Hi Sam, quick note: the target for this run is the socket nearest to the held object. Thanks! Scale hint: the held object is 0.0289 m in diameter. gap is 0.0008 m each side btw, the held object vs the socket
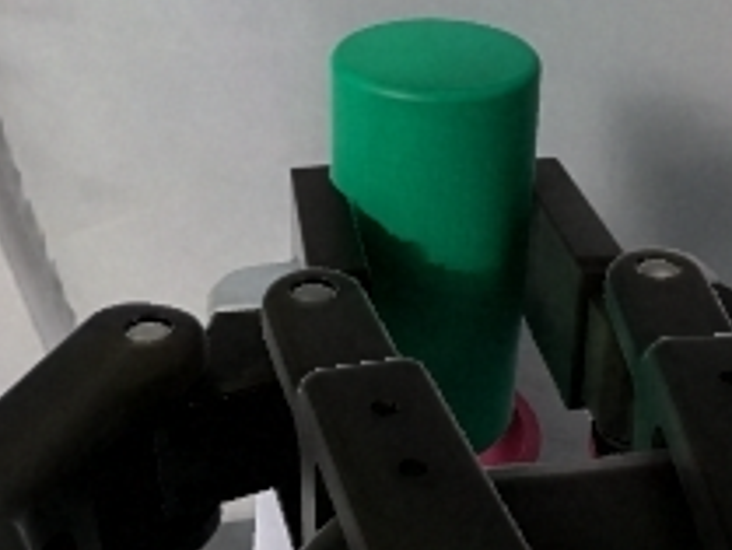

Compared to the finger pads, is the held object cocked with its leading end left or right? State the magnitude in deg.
0°
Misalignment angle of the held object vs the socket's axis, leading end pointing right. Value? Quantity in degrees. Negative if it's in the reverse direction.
+6
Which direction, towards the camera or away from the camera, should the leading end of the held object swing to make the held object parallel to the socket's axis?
Away
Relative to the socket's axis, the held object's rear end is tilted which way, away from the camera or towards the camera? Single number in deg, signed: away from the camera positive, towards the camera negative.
+3
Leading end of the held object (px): [423, 411]
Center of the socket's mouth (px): [434, 424]
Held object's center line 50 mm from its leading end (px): [434, 128]
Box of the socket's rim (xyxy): [341, 364, 524, 492]
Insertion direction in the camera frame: [-0.07, 0.84, 0.53]
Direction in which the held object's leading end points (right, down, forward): [0.02, 0.88, 0.48]
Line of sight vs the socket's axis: 47°
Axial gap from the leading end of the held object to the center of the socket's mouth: 2.8 mm
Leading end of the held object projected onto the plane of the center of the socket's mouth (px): [420, 423]
